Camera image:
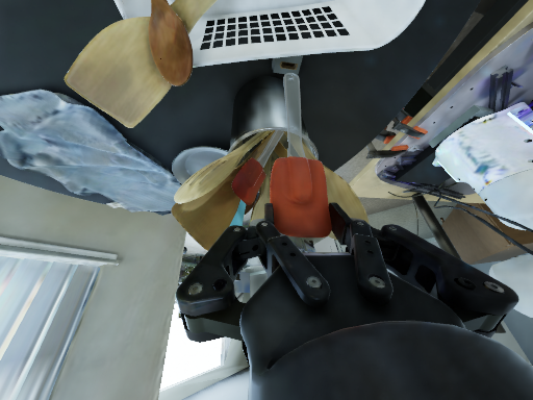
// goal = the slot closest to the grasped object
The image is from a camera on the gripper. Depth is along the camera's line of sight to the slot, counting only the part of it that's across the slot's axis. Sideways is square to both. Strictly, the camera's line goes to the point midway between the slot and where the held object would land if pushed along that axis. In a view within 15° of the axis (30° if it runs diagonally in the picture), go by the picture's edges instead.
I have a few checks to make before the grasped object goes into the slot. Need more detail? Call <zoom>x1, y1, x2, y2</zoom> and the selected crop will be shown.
<zoom>230, 30, 340, 140</zoom>
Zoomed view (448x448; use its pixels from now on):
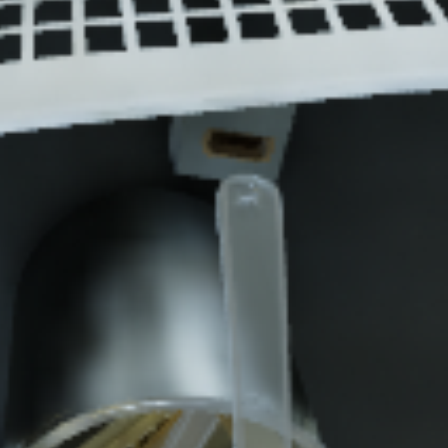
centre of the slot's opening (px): (238, 146)
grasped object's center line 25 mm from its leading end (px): (249, 219)
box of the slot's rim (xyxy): [208, 131, 267, 159]
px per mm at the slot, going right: 2.8
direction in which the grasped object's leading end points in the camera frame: [0.02, -0.89, 0.46]
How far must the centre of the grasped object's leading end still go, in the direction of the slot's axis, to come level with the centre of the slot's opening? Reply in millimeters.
Can't tell exactly at this size: roughly 0 to 31 mm. A closer look would help.
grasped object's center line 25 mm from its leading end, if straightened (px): (257, 213)
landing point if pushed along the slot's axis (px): (238, 151)
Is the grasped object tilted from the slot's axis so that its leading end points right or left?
right
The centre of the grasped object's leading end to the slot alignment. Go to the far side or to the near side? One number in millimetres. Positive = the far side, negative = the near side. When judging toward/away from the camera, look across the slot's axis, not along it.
-1.8
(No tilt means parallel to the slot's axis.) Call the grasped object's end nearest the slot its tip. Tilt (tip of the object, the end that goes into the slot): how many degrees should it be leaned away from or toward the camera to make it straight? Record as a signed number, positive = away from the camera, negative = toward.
2°
